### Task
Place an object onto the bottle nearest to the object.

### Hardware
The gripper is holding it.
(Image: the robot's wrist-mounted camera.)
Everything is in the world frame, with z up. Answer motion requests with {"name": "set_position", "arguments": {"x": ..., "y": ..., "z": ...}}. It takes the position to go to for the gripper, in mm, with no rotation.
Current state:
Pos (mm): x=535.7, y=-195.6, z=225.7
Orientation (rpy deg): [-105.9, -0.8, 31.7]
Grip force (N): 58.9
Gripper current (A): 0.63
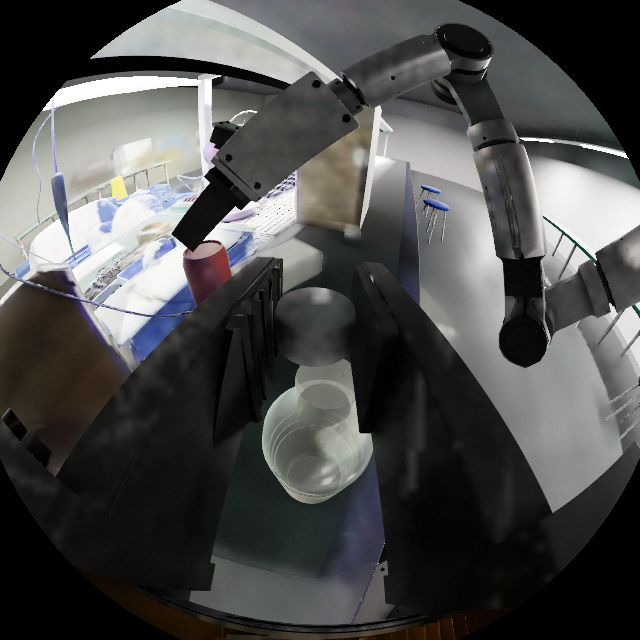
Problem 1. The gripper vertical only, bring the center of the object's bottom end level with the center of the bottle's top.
{"name": "set_position", "arguments": {"x": 535.7, "y": -195.6, "z": 217.1}}
